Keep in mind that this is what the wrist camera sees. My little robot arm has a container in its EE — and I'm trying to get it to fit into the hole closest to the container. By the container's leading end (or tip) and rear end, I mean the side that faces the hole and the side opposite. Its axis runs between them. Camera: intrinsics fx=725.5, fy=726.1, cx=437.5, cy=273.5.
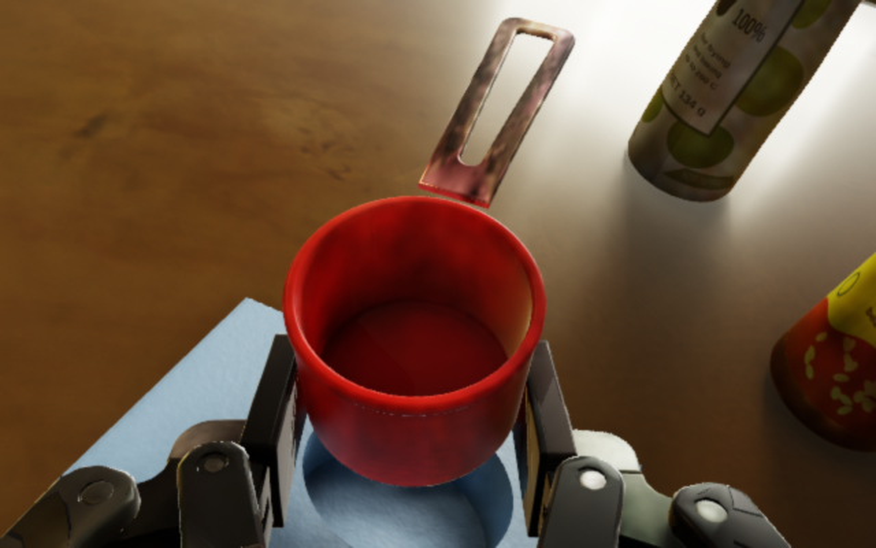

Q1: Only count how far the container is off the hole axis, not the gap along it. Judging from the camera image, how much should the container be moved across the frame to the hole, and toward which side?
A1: 7 mm toward the right

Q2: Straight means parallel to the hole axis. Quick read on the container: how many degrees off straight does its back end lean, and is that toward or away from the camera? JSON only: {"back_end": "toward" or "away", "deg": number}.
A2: {"back_end": "toward", "deg": 23}

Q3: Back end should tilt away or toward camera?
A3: away

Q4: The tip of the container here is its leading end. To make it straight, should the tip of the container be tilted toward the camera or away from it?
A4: The tip should be tilted 23° toward the camera.

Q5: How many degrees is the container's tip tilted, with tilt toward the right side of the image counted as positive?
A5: 9°

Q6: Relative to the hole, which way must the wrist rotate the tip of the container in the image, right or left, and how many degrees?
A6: Left, 9 degrees

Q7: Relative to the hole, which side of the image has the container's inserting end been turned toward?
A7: Right
